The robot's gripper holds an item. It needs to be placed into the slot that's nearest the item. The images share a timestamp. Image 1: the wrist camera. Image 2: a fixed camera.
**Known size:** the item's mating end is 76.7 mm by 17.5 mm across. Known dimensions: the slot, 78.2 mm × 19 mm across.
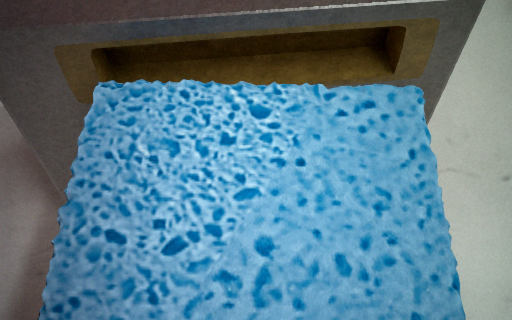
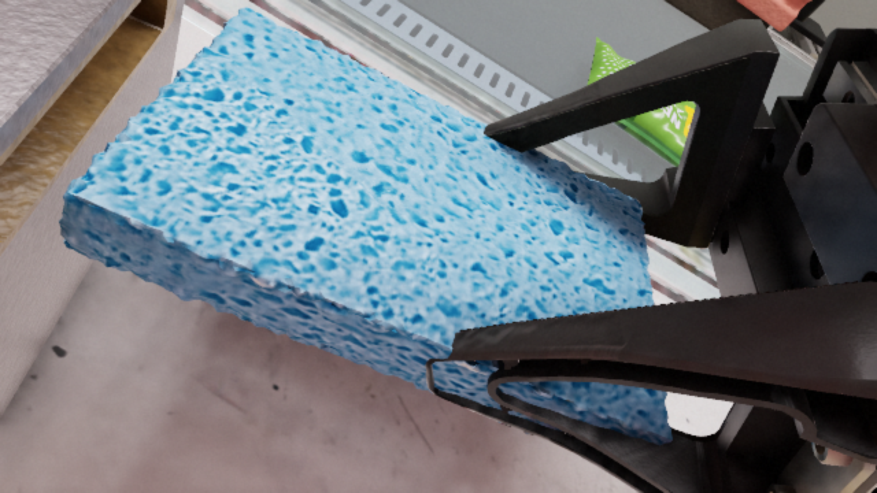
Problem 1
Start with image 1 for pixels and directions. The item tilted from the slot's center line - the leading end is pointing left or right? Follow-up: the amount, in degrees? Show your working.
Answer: Leading end at (259, 100)
50 mm back along its center line: (255, 300)
If it were straight, that would be at (286, 301)
The difference has a component of 29.8 px left
At about 5.15 px/mm, that's 29.8 / 5.15 = 5.8 mm
Its rear end leans asin(5.8 / 50) = 7° that way, so its leading end points right
So: right, 7°
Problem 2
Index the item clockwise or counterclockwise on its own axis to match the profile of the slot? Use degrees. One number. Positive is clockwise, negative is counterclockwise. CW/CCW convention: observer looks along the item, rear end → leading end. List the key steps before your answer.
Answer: Across its leading end, its midline runs from (103, 97) to (414, 103)
Matched to the slot, that would run from (104, 98) to (414, 102)
So it's rolled about 0°
So: 0
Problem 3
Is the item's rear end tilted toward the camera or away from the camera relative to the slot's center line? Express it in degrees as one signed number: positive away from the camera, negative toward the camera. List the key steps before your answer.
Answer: If it were straight, the item would be seen about 52° from end-on
It's seen about 50° from end-on
Its rear end leans 52 - 50 = 2° toward the camera, so its leading end points away from the camera
So: -2
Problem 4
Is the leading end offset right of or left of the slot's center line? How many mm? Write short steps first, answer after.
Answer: Leading end at (259, 100), slot at (252, 62)
Gap along the axis ≈ 12.4 mm
Pushed straight in, it lands at (254, 62)
Its miss has a component of 2.1 px right
Scale that way ≈ 3.91 px/mm
Offset = 2.1 / 3.91 = 0.5 mm
So: right, 0.5 mm
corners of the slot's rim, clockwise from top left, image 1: (87, 47), (410, 24), (393, 75), (106, 97)
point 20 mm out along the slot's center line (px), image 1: (260, 126)
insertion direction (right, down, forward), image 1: [-0.10, -0.84, 0.53]
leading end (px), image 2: (163, 104)
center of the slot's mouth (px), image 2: (100, 83)
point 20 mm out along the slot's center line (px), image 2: (198, 120)
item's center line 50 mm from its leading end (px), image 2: (377, 200)
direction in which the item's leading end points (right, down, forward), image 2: [-0.90, -0.40, -0.19]
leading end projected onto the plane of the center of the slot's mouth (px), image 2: (101, 81)
